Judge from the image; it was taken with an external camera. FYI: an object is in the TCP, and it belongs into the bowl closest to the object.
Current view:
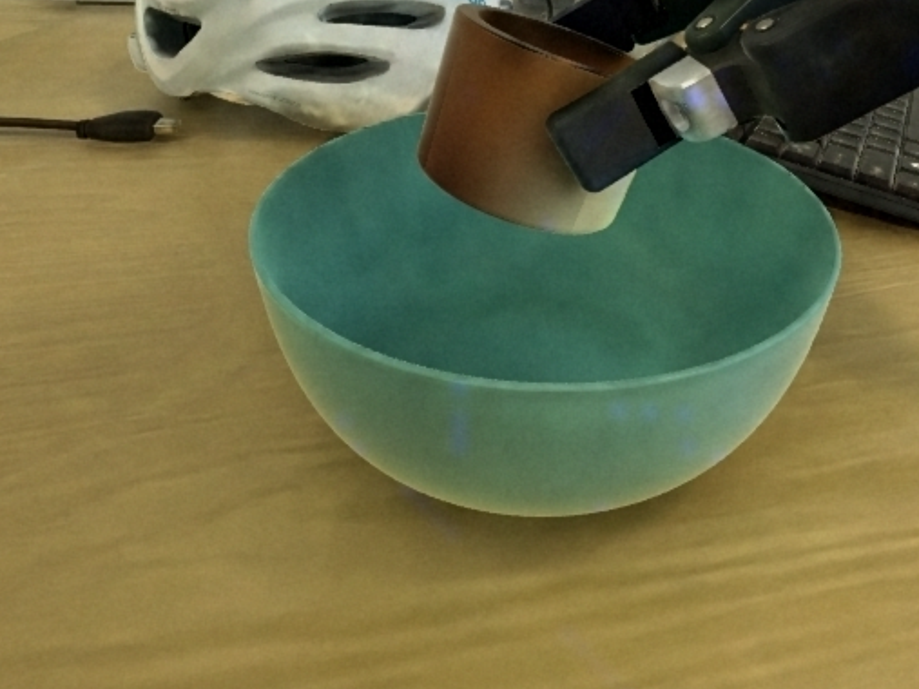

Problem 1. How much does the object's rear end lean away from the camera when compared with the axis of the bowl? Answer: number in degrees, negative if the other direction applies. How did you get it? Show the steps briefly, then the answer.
If it were straight, the object would be seen about 64° from end-on
It's seen about 71° from end-on
Its rear end leans 71 - 64 = 7° away from the camera, so its lower end points towards the camera
Answer: 7
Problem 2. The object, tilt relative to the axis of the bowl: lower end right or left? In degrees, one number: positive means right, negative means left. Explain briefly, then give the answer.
Lower end at (515, 187)
30 mm back along its center line: (550, 90)
If it were straight, that would be at (518, 87)
The difference has a component of 32.1 px right
At about 3.67 px/mm, that's 32.1 / 3.67 = 8.7 mm
Its rear end leans asin(8.7 / 30) = 17° that way, so its lower end points left
Answer: -17
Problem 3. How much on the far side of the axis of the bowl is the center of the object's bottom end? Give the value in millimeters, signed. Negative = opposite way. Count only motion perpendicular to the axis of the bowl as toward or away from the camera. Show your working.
Lower end at (515, 187), bowl at (552, 198)
Gap along the axis ≈ 9.3 mm
Pushed straight in, it lands at (514, 216)
Its miss has a component of 19.4 px towards the camera
Scale that way ≈ 1.56 px/mm
Offset = 19.4 / 1.56 = 12.4 mm
Answer: -12.4
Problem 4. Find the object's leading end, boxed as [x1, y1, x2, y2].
[415, 144, 610, 237]
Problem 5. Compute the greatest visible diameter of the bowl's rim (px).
575
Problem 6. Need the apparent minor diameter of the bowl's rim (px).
277
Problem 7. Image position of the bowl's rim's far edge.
(551, 104)
